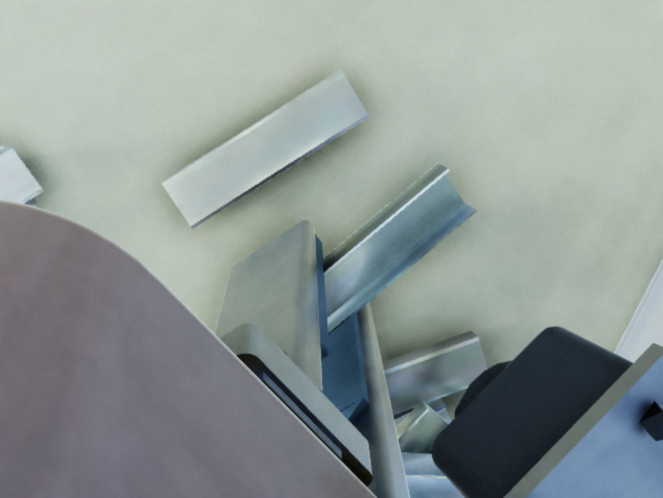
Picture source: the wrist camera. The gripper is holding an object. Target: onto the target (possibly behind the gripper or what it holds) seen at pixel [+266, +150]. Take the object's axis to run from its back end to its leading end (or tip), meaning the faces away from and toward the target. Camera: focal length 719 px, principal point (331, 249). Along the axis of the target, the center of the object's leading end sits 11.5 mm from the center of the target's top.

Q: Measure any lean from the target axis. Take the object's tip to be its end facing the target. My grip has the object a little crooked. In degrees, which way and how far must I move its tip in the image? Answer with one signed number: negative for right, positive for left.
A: -9°

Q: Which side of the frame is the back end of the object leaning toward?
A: Right

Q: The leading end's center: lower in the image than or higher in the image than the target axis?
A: Lower

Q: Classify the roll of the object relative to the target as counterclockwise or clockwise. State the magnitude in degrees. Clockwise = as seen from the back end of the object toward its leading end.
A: Counterclockwise, 7 deg

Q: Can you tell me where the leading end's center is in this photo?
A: (364, 255)

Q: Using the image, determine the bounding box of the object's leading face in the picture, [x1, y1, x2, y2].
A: [260, 162, 464, 346]

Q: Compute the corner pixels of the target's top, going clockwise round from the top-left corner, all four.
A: (160, 183), (341, 67), (371, 117), (192, 230)

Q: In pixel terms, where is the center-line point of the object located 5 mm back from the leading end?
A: (371, 263)

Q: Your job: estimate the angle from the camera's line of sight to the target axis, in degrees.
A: 4 deg

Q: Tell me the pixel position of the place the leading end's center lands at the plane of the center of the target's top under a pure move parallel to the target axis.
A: (356, 246)

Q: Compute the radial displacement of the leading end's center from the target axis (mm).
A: 31.2 mm
